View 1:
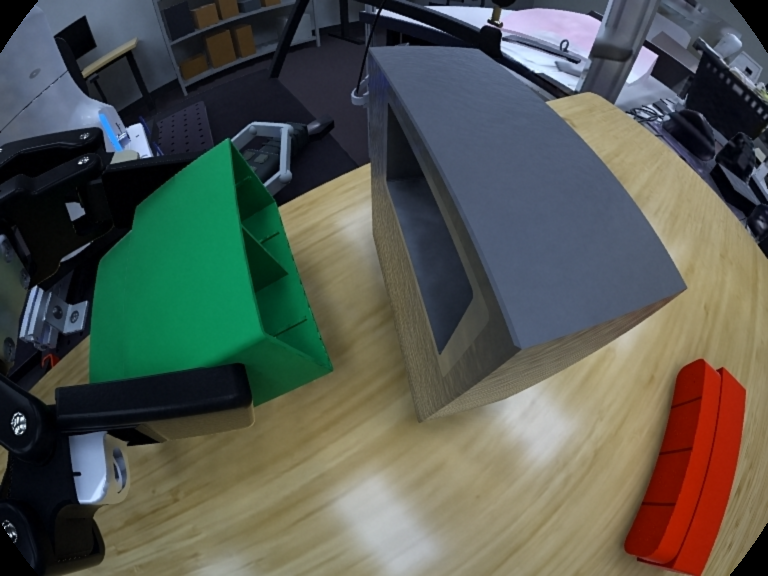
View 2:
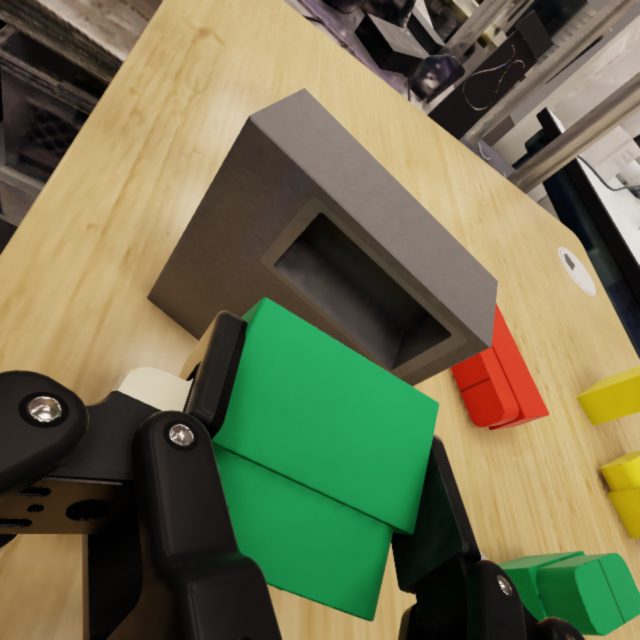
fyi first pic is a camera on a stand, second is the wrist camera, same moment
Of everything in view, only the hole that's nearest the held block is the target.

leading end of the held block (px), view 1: (270, 241)
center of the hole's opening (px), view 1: (413, 216)
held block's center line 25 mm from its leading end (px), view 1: (195, 288)
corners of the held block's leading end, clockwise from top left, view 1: (228, 136), (276, 201), (335, 372), (262, 336)
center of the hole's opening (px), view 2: (359, 299)
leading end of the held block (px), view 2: (331, 366)
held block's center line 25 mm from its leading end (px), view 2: (304, 443)
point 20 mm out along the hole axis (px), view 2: (342, 332)
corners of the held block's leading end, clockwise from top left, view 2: (226, 329), (264, 295), (441, 403), (378, 415)
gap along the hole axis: 36.3 mm
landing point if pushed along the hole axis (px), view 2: (364, 300)
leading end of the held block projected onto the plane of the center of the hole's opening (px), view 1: (415, 217)
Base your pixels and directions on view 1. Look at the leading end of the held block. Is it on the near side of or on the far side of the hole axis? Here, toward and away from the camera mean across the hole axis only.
near side
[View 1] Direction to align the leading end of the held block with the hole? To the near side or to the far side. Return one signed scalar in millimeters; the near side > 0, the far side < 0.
-2.0
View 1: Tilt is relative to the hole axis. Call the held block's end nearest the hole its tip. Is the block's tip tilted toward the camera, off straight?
Yes.
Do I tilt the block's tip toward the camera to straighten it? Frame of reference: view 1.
No.
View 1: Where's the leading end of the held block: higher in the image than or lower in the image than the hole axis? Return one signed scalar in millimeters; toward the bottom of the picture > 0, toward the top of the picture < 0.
0.3
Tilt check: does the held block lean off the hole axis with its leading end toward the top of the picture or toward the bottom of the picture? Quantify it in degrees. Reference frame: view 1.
up, 18°
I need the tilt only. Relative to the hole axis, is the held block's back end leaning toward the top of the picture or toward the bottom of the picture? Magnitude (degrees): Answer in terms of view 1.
down, 18°
